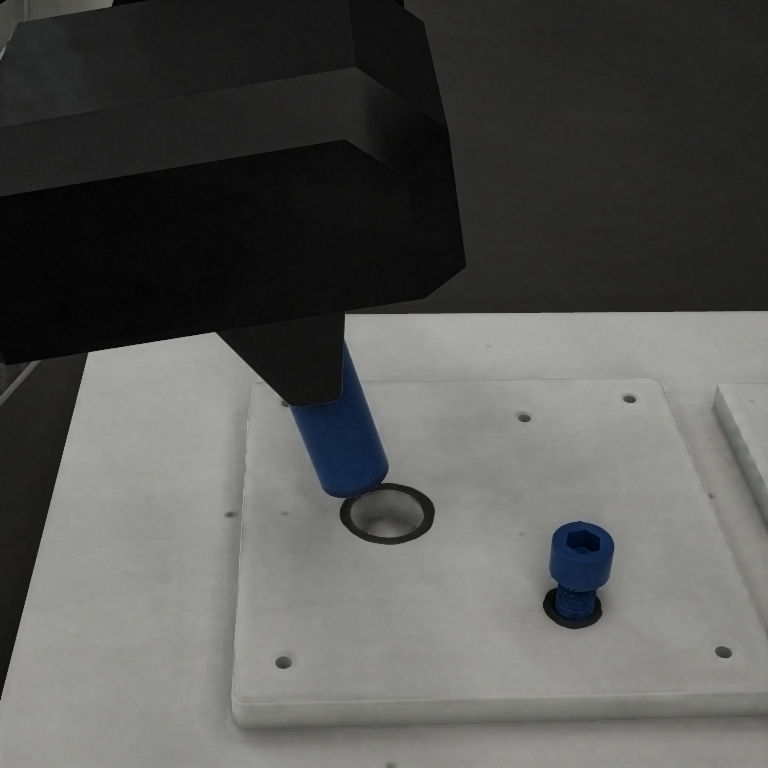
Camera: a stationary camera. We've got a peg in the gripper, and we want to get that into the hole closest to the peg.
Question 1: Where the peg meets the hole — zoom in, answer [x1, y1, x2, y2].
[210, 380, 490, 660]
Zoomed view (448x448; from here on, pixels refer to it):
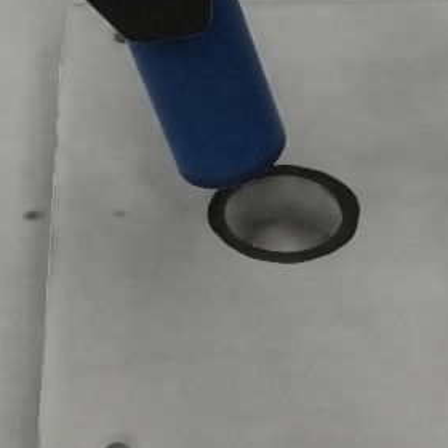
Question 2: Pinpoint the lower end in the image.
[232, 151]
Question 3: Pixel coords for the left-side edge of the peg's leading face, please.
[177, 162]
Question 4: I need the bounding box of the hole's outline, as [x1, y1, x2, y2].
[224, 175, 342, 252]
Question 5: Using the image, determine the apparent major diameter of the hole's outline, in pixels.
118
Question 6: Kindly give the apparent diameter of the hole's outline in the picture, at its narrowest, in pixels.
76
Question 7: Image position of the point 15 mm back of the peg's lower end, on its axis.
[202, 71]
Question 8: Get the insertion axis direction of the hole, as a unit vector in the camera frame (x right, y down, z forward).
[-0.02, 0.82, 0.56]
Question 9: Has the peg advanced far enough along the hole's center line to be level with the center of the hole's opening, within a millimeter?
no
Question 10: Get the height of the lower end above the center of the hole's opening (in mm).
13.0
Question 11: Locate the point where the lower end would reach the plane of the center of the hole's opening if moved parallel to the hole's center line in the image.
[231, 222]
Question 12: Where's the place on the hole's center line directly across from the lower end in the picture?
[286, 142]
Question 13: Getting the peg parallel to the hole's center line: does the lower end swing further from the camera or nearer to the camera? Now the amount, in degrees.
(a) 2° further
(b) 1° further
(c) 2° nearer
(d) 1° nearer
c
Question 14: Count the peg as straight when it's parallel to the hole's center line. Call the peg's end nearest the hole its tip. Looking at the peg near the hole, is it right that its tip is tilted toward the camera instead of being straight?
No
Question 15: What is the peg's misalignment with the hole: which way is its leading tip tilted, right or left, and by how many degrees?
Right, 16 degrees
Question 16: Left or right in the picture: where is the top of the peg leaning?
Left
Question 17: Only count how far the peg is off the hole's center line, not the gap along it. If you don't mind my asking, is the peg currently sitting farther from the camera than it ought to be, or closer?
closer
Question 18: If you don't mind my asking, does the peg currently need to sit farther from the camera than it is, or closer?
farther
